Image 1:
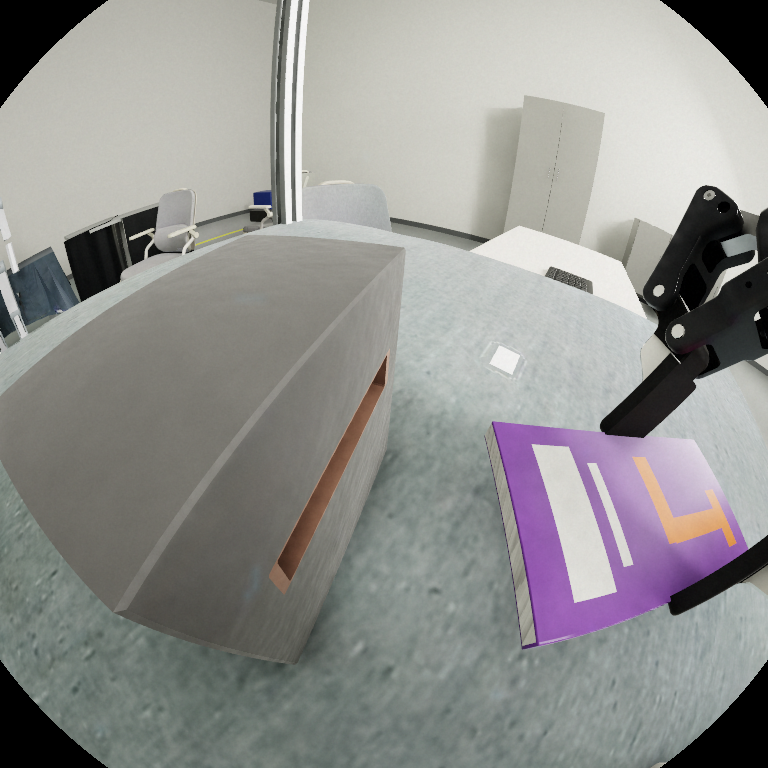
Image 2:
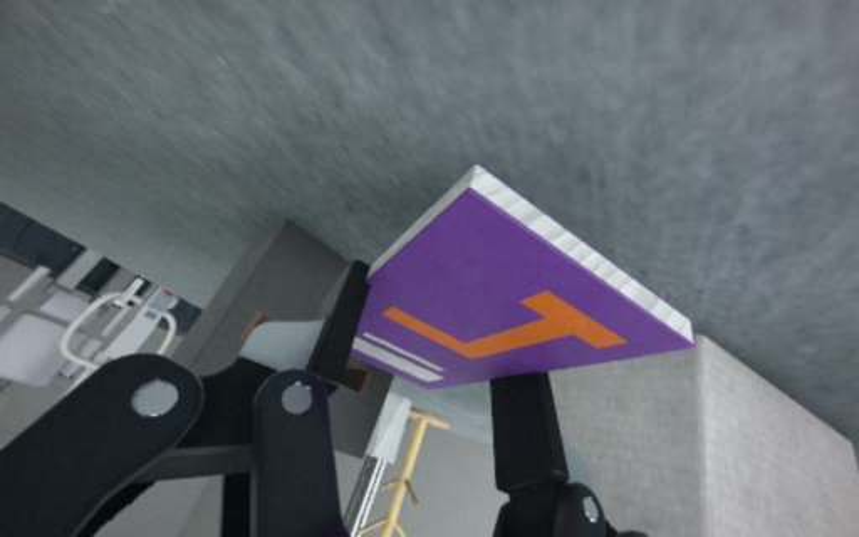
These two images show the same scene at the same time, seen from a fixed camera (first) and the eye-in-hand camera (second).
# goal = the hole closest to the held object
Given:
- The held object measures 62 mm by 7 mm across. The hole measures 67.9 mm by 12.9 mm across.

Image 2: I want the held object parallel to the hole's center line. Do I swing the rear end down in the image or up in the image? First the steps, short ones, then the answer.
Leading end at x=374, y=357
50 mm back along its center line: x=432, y=333
If it were straight, that would be at x=458, y=364
The difference has a component of 27.2 px up in the image
At about 3.06 px/mm, that's 27.2 / 3.06 = 8.9 mm
Its rear end leans asin(8.9 / 50) = 10° that way, so its leading end points down in the image
=> Down
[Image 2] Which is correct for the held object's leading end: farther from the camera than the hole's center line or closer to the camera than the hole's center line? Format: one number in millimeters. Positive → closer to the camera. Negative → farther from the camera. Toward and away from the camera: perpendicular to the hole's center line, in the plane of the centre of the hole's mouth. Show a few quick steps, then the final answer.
Image 2: leading end at x=374, y=357, hole at x=314, y=357
Image 1: leading end at x=509, y=522, hole at x=346, y=449
Let g be the gap along the axis, d the offset away from image 2's camera, and s the offset downward in image 2
s ≈ -2.8 mm
In image 2 it looks 25.1 mm out along the axis: 0.43 g + 0.9 d + 0.01 s = 25.1
In image 1 it looks 42.2 mm out along the axis: 0.97 g - 0.08 d - 0.24 s = 42.2
Solving: g = 43.4 mm, d = 7.2 mm
=> -7.2
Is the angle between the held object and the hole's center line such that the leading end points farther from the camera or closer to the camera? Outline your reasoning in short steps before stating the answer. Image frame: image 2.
Leading end at x=374, y=357
50 mm back along its center line: x=432, y=333
If it were straight, that would be at x=458, y=364
The difference has a component of 23.6 px closer to the camera
At about 2.09 px/mm, that's 23.6 / 2.09 = 11.3 mm
Its rear end leans asin(11.3 / 50) = 13° that way, so its leading end points farther from the camera
=> Farther
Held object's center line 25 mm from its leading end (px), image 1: x=586, y=518
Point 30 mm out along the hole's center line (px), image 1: x=465, y=481
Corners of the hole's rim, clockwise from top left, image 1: x=387, y=354, x=384, y=386, x=290, y=581, x=276, y=562
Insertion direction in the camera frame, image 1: [-0.95, -0.23, 0.19]
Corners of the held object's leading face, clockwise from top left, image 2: x=313, y=320, x=433, y=375, x=429, y=390, x=305, y=335
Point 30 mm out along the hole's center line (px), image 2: x=344, y=360
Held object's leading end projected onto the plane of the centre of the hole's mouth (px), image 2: x=328, y=353
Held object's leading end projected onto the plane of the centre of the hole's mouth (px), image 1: x=338, y=478
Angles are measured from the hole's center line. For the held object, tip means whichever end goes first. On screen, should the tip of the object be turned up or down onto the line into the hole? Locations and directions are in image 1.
up
